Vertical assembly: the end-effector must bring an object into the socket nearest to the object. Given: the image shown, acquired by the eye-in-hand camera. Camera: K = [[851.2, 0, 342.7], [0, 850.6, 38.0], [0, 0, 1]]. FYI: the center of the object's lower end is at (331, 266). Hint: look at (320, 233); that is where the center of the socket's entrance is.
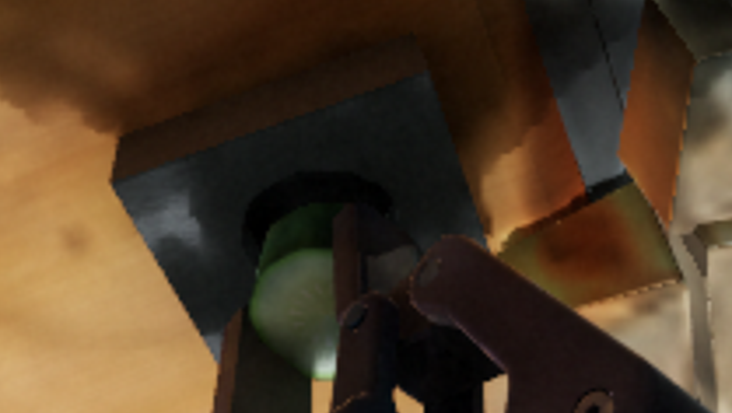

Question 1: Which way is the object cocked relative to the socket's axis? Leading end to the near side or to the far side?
far side
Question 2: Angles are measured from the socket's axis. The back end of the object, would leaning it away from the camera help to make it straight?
Yes
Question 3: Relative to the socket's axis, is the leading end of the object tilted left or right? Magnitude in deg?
right, 8 degrees
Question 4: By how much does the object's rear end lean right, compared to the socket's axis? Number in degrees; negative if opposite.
-8
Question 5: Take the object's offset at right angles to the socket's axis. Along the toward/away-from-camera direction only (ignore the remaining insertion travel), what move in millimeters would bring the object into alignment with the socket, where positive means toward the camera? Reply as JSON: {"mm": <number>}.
{"mm": 5.2}
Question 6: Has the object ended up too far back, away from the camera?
Yes
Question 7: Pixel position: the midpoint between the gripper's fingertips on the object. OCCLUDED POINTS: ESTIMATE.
(323, 281)
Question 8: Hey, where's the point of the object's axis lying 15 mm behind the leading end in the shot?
(327, 302)
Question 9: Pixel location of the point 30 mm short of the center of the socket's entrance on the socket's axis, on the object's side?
(332, 322)
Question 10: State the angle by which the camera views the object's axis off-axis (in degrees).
33 degrees
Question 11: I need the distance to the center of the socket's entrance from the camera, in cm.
22.1 cm
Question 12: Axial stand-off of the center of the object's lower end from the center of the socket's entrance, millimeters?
6.7 mm
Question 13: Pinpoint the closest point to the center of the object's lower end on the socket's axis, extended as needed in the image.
(322, 251)
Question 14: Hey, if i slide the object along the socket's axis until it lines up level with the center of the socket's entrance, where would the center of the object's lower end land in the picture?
(328, 248)
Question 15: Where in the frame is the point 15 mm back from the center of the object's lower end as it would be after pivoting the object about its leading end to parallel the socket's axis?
(338, 310)
